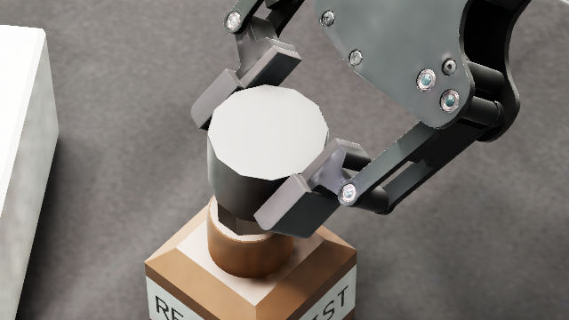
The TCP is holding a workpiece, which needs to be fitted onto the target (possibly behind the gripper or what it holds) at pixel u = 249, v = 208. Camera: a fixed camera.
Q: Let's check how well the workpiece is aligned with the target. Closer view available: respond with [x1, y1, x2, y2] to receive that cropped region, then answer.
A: [160, 100, 350, 290]
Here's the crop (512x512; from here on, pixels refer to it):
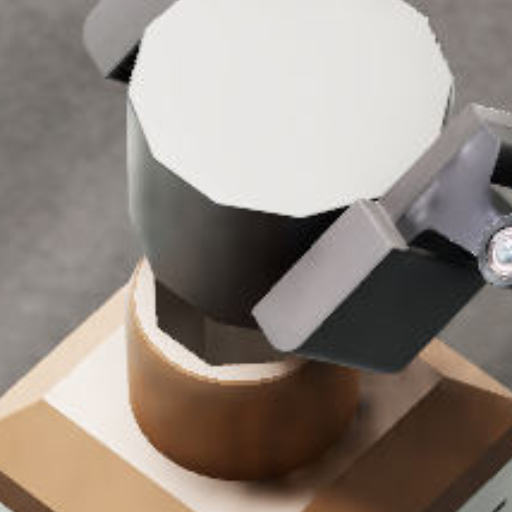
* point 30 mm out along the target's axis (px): (236, 128)
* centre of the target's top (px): (241, 293)
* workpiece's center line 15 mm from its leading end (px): (290, 125)
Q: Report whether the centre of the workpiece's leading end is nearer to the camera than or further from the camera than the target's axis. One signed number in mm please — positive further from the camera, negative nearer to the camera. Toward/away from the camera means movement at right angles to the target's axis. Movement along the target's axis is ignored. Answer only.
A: 9
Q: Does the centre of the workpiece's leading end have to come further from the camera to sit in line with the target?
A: no
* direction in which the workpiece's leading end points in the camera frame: [-0.02, 0.60, 0.80]
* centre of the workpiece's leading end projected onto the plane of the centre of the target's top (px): (289, 229)
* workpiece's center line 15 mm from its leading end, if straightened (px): (287, 125)
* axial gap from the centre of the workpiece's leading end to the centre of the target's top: 4 mm
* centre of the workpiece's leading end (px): (288, 208)
